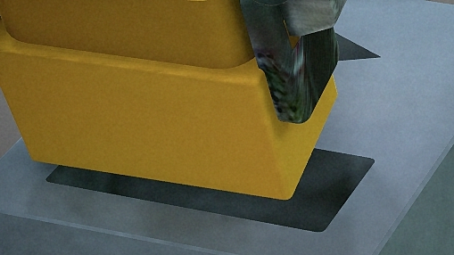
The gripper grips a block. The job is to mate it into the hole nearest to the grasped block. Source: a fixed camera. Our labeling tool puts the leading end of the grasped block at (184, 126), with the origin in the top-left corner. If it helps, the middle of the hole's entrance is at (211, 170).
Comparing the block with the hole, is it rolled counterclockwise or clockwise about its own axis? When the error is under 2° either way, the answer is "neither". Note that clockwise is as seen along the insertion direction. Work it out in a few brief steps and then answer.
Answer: Across its bottom, its midline runs from (57, 107) to (315, 145)
Matched to the hole, that would run from (56, 109) to (316, 144)
So it's rolled about 1° clockwise
=> neither
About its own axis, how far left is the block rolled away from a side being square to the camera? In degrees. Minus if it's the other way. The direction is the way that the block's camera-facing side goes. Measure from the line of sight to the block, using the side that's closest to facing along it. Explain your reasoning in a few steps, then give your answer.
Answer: Across its bottom, its midline runs from (57, 107) to (315, 145)
Square to the camera, that would run from (48, 172) to (318, 80)
So it's rolled about 36° left
=> +36
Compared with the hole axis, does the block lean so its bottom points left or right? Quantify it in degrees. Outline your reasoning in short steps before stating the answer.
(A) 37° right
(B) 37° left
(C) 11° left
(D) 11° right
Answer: Bottom at (184, 126)
30 mm back along its center line: (151, 31)
If it were straight, that would be at (178, 2)
The difference has a component of 28.0 px left
At about 4.77 px/mm, that's 28.0 / 4.77 = 5.9 mm
Its tail end leans asin(5.9 / 30) = 11° that way, so its bottom points right
=> D
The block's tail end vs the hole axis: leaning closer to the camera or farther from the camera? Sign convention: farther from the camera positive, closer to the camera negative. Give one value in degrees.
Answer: -19
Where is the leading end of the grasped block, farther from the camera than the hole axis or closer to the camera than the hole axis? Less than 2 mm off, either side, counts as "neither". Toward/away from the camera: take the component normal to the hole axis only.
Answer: neither
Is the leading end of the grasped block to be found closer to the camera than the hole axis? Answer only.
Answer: no
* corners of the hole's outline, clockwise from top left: (109, 112), (376, 159), (322, 233), (43, 181)
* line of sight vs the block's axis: 44°
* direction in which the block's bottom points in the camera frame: [0.18, 0.64, 0.75]
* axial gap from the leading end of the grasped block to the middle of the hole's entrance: 10.4 mm
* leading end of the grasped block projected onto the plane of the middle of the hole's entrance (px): (185, 168)
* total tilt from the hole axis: 22°
